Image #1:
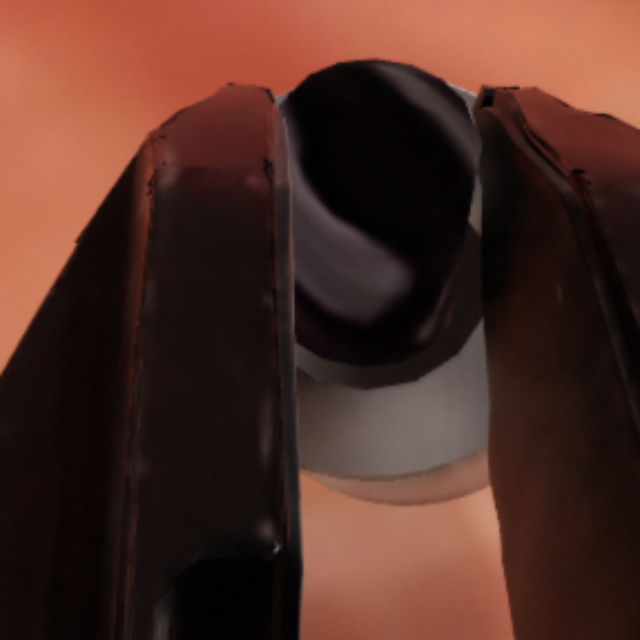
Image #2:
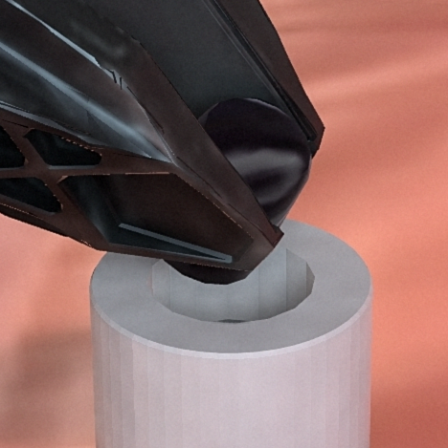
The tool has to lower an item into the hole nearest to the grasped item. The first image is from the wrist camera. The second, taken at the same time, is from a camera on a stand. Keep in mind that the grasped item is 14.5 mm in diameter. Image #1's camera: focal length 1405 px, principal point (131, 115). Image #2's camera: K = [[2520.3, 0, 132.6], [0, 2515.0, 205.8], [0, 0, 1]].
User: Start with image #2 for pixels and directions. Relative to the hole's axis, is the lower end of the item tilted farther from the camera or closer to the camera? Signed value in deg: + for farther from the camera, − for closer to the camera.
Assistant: 19.9
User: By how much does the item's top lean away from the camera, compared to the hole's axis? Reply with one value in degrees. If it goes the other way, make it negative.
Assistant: -19.9
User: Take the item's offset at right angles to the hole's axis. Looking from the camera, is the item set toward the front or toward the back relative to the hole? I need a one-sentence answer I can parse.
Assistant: It is set toward the back.
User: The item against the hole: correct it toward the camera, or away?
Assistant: toward the camera
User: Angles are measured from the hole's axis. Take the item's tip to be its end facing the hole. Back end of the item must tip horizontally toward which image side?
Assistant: Left
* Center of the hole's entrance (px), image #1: (366, 264)
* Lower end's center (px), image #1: (359, 289)
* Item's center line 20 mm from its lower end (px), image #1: (378, 107)
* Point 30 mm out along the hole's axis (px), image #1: (306, 153)
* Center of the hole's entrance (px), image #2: (230, 279)
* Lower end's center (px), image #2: (203, 237)
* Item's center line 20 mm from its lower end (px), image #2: (262, 132)
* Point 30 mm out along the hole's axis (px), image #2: (228, 59)
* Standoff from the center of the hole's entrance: 6 mm
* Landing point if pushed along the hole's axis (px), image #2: (204, 275)
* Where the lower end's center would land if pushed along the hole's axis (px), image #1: (368, 304)
